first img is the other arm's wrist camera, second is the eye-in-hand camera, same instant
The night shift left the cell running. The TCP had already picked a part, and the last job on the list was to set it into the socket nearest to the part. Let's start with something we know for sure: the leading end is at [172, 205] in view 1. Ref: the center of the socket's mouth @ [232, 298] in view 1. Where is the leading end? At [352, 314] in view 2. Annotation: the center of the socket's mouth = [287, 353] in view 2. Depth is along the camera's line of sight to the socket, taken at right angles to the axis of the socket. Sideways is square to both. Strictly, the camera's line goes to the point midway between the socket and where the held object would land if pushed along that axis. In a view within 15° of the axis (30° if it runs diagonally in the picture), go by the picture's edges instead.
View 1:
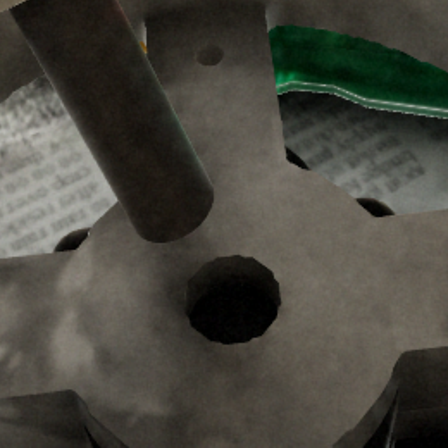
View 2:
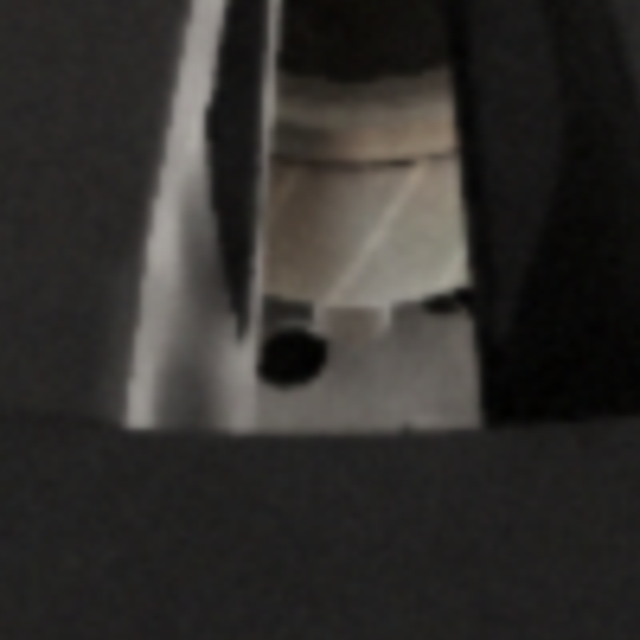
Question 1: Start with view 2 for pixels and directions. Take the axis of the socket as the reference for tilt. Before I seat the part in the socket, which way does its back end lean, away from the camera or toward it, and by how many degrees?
Away from the camera, by 7 degrees.
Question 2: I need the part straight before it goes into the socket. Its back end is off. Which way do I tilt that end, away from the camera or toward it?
Toward the camera.
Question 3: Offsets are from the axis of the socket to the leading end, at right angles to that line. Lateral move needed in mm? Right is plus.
-7.9 mm
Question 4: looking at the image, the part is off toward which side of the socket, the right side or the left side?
the right side
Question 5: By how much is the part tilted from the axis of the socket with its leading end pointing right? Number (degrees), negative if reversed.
-16
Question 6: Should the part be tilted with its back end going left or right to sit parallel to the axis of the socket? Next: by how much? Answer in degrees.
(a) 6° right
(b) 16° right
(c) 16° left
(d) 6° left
c
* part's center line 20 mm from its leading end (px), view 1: [86, 45]
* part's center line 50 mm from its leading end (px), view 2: [353, 46]
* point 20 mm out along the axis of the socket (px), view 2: [249, 312]
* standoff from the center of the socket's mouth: 4.5 mm
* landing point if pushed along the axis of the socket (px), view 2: [359, 323]
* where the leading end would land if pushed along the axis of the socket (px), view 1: [176, 236]
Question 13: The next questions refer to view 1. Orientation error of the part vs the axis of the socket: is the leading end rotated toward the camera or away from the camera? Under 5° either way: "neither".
toward
